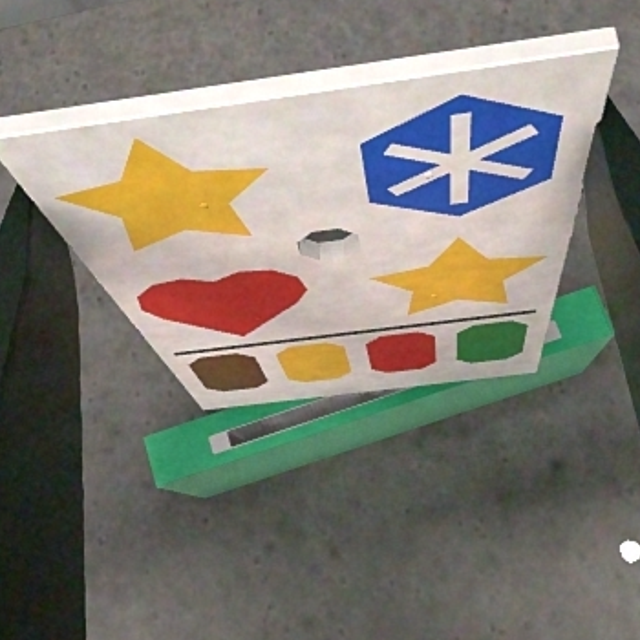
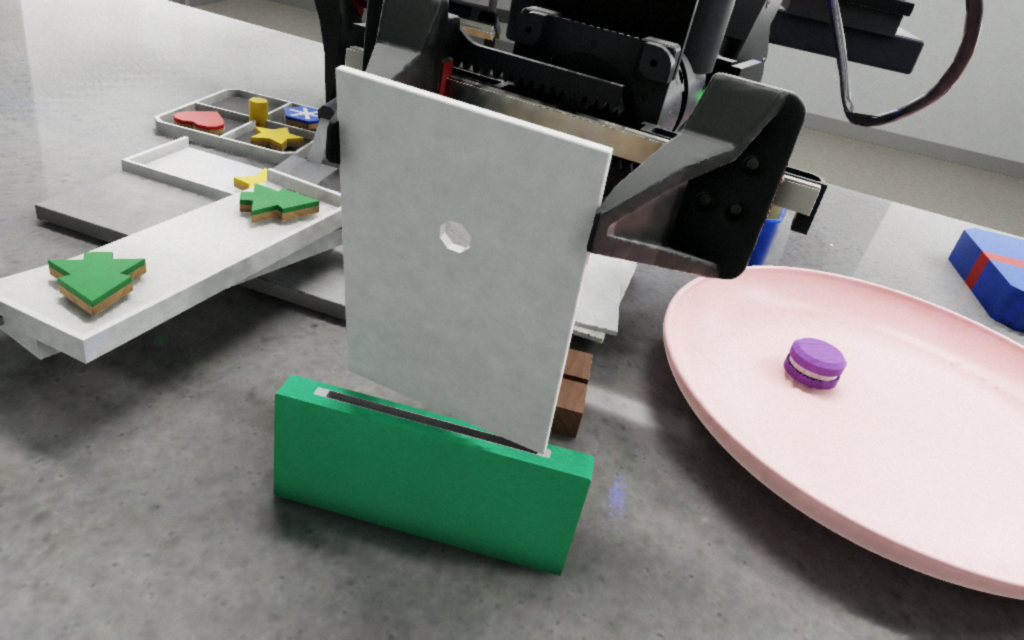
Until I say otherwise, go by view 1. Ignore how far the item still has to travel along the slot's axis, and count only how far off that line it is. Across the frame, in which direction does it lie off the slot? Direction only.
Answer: left
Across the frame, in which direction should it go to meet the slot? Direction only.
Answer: right
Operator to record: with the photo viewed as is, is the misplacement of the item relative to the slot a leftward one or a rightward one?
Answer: Leftward
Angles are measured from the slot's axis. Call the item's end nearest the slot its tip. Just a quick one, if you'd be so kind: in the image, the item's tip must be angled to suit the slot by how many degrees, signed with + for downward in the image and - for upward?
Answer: -9.0°
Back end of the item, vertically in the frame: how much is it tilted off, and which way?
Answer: 9.0°, up
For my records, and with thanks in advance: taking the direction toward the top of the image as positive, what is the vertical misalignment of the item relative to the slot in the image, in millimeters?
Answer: -0.7 mm
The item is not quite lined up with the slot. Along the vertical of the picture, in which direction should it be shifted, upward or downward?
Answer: Upward
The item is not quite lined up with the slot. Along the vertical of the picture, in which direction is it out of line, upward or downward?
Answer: Downward
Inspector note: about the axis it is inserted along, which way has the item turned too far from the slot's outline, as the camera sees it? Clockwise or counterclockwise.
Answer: clockwise
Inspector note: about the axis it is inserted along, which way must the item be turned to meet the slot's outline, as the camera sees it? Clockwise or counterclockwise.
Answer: counterclockwise
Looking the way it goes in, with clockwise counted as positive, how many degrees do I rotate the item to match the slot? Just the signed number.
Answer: -12.3
